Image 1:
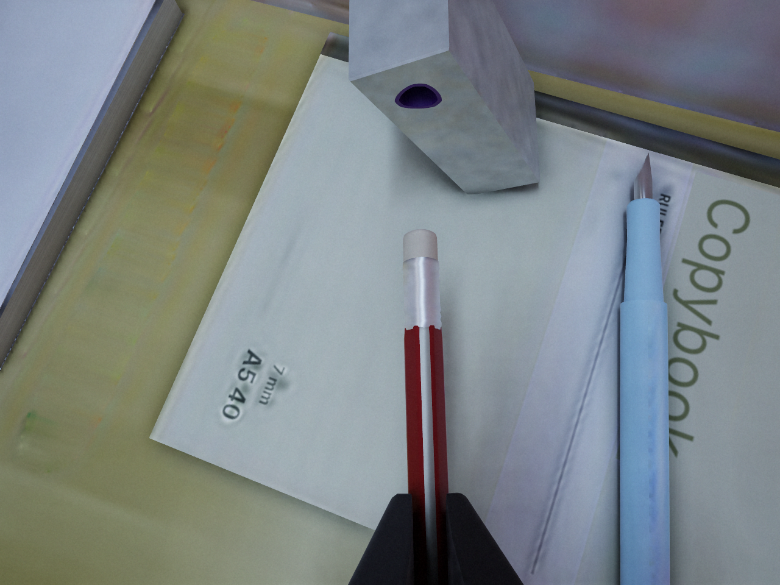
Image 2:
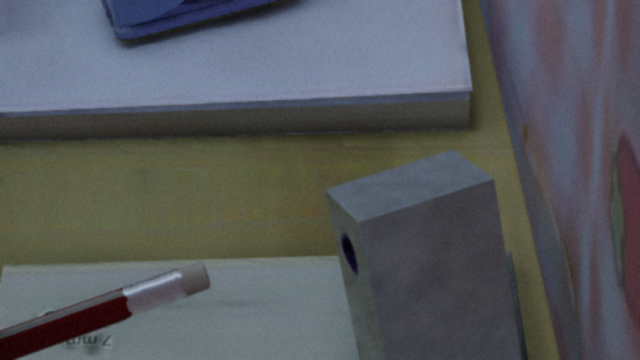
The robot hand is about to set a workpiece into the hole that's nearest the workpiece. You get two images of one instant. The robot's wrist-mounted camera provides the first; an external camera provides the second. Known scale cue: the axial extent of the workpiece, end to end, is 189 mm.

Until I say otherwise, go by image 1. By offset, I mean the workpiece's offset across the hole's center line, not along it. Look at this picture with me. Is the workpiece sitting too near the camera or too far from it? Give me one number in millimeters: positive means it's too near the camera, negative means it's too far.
+8.9 mm
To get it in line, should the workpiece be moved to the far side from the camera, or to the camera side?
To the far side from the camera, 8.9 mm.
